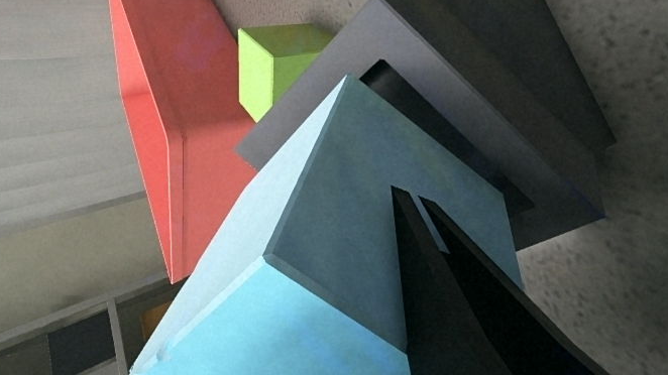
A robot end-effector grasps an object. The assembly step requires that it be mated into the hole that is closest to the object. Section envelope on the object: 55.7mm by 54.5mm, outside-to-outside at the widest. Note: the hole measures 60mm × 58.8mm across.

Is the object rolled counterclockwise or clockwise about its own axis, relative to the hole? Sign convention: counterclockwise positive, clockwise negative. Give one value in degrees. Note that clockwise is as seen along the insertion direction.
+2
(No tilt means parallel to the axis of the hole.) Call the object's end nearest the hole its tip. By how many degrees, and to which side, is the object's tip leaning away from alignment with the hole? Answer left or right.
9 degrees, left
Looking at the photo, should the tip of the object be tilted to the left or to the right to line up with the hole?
To the right.
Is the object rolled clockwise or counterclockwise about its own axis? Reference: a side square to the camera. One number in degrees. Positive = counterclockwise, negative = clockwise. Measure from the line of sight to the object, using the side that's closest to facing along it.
-29
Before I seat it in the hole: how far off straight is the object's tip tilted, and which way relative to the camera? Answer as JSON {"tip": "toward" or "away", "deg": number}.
{"tip": "away", "deg": 7}
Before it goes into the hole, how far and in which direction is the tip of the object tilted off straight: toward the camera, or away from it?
7° away from the camera
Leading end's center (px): x=367, y=190
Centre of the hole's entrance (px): x=391, y=179
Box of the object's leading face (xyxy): [244, 70, 504, 281]
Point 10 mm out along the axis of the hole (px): x=382, y=202
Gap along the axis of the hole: 8 mm
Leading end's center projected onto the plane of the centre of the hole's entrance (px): x=376, y=172
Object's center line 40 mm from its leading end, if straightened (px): x=305, y=320
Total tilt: 12°
